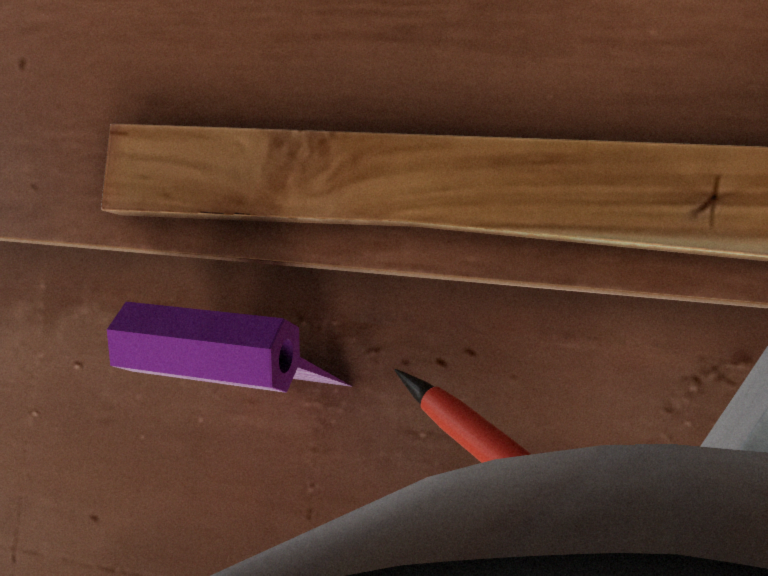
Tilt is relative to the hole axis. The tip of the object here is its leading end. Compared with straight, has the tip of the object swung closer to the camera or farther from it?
farther
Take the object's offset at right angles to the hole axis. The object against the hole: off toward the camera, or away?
away
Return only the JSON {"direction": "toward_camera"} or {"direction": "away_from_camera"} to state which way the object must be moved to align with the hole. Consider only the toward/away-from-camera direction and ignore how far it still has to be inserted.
{"direction": "toward_camera"}
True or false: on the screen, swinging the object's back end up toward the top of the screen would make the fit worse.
False
